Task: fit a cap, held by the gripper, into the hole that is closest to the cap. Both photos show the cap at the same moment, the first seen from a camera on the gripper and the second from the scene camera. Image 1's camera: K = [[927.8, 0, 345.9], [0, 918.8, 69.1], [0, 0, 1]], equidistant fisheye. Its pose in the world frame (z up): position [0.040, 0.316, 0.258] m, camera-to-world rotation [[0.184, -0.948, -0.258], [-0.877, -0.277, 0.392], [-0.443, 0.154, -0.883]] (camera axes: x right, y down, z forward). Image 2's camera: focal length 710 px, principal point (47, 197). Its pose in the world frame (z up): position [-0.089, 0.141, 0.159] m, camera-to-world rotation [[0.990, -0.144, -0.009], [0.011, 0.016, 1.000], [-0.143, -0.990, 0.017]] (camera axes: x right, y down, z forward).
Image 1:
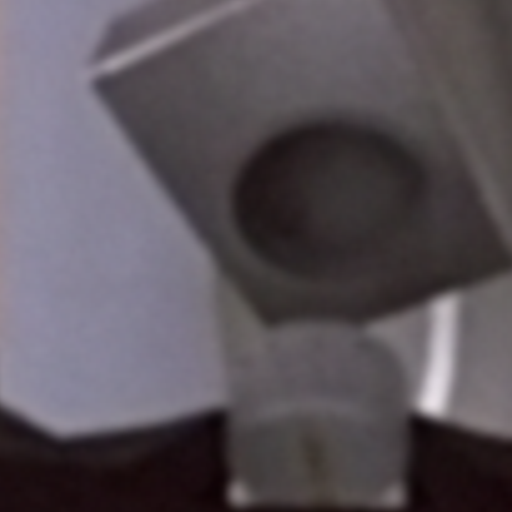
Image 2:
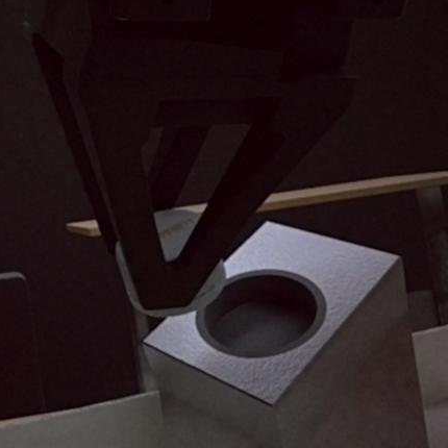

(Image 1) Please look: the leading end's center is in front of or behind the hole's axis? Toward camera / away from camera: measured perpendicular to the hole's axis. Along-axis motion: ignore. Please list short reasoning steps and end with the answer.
Image 1: leading end at (319, 382), hole at (331, 207)
Image 2: leading end at (177, 283), hole at (258, 310)
Let g be the gap along the axis, d the offset away from image 1's camera, and s the offset to the right in image 1
s ≈ -2.4 mm
In image 1 it looks 31.5 mm out along the axis: 0.59 g + 0.81 d + 0.01 s = 31.5
In image 2 it looks 13.0 mm out along the axis: 0.74 g - 0.22 d - 0.63 s = 13.0
Solving: g = 22.3 mm, d = 22.7 mm
Final answer: Behind
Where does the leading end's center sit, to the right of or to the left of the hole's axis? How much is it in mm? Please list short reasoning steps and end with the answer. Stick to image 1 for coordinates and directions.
Leading end at (319, 382), hole at (331, 207)
Gap along the axis ≈ 22.4 mm
Pushed straight in, it lands at (319, 299)
Its miss has a component of 12.9 px to the left
Scale that way ≈ 5.33 px/mm
Offset = 12.9 / 5.33 = 2.4 mm
Final answer: Left, 2.4 mm
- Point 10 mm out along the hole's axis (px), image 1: (332, 240)
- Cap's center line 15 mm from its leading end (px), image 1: (318, 446)
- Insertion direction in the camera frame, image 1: [-0.02, -0.46, 0.89]
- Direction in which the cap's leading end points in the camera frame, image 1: [0.00, -0.46, 0.89]
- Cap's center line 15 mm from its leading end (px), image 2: (164, 246)
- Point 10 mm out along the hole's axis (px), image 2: (252, 287)
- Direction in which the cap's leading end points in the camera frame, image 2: [0.34, 0.82, 0.46]
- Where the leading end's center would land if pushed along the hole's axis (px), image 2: (193, 334)
